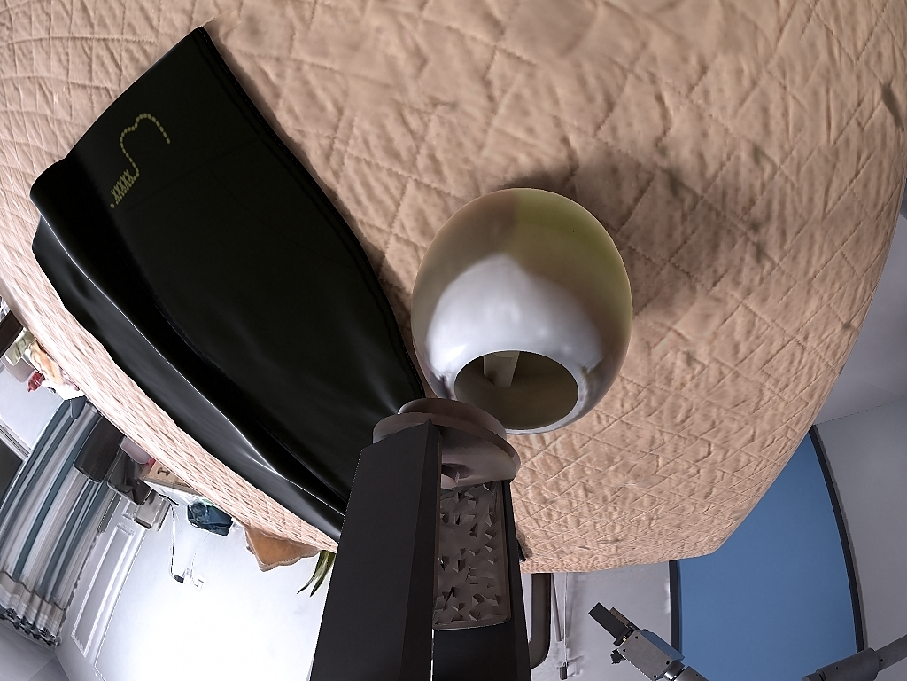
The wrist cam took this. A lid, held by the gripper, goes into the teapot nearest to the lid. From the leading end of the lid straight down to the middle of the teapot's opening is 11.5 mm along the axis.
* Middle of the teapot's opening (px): [515, 395]
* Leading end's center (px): [451, 430]
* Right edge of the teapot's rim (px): [576, 402]
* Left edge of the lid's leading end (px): [397, 419]
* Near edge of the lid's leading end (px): [452, 399]
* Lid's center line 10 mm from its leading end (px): [444, 458]
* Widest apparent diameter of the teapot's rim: 124 px
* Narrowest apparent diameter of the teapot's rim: 79 px
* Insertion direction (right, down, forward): [0.17, -0.68, 0.71]
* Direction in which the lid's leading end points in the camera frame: [0.21, -0.71, 0.67]
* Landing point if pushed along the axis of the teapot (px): [457, 402]
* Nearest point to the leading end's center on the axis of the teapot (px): [513, 425]
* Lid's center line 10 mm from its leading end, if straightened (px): [445, 458]
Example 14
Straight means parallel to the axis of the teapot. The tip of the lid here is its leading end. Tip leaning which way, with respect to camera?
Toward the camera.
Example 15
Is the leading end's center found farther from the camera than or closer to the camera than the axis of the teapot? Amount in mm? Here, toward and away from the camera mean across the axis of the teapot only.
Farther, 8.2 mm
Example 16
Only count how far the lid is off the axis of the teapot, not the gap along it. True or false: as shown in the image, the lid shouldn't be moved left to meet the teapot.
True
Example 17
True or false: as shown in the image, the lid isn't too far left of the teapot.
False
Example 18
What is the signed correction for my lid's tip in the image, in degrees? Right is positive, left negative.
-2°
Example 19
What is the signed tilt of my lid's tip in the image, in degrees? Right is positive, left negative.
2°
